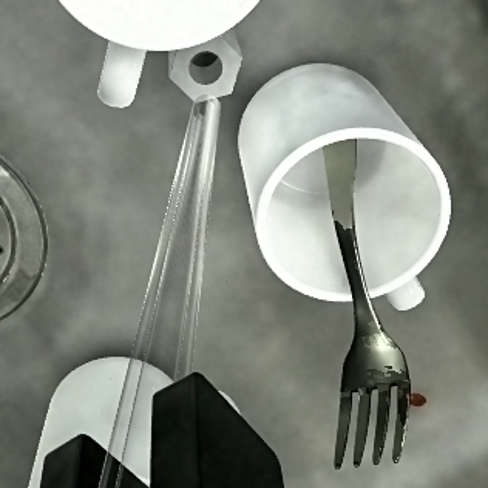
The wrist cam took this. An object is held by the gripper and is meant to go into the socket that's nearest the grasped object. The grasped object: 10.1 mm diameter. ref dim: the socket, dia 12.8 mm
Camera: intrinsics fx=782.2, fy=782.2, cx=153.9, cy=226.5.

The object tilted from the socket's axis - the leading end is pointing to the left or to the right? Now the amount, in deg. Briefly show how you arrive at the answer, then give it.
Leading end at (206, 108)
50 mm back along its center line: (199, 150)
If it were straight, that would be at (214, 161)
The difference has a component of 13.1 px to the left
At about 3.37 px/mm, that's 13.1 / 3.37 = 3.9 mm
Its tail end leans asin(3.9 / 50) = 4° that way, so its leading end points to the right
So: Right, 4°
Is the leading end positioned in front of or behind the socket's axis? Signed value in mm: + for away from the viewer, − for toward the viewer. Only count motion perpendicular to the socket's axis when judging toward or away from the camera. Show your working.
Leading end at (206, 108), socket at (205, 68)
Gap along the axis ≈ 24.5 mm
Pushed straight in, it lands at (203, 88)
Its miss has a component of 19.4 px away from the viewer
Scale that way ≈ 2.56 px/mm
Offset = 19.4 / 2.56 = 7.6 mm
So: 7.6
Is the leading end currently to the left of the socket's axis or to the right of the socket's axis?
Left
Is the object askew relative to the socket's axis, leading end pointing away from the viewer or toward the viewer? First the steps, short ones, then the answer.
Leading end at (206, 108)
50 mm back along its center line: (199, 150)
If it were straight, that would be at (214, 161)
The difference has a component of 12.4 px toward the viewer
At about 3.13 px/mm, that's 12.4 / 3.13 = 4.0 mm
Its tail end leans asin(4.0 / 50) = 5° that way, so its leading end points away from the viewer
So: Away
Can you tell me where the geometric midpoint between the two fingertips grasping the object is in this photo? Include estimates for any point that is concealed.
(163, 453)
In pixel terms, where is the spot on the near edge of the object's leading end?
(204, 94)
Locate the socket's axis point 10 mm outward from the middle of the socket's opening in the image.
(206, 75)
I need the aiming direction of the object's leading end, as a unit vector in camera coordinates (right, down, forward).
[0.11, -0.39, 0.92]
